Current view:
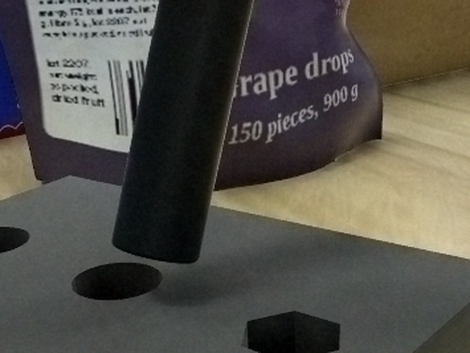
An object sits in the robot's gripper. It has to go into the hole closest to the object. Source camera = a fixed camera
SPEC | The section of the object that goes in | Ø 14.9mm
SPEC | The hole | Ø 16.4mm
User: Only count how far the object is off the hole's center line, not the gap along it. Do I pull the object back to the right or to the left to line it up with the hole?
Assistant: left

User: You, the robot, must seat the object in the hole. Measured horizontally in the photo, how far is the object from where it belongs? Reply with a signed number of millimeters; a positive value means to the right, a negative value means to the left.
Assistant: +6.9 mm

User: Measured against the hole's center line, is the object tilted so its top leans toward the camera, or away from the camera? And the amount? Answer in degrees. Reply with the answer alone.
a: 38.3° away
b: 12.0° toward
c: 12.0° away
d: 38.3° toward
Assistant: c

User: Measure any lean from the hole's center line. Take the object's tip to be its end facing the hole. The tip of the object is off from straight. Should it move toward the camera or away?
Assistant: away

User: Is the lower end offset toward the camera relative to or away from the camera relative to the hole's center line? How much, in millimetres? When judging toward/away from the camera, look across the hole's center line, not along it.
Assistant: 7.2 mm toward

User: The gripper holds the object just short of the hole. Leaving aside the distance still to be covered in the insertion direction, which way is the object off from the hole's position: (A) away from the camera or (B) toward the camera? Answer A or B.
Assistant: B
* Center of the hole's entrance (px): [116, 280]
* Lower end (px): [154, 253]
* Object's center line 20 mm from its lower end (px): [178, 135]
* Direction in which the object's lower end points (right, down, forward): [-0.20, 0.97, 0.13]
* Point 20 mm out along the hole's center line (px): [106, 173]
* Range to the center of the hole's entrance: 15.1 cm
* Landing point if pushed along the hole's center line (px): [157, 293]
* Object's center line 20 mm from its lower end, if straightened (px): [144, 137]
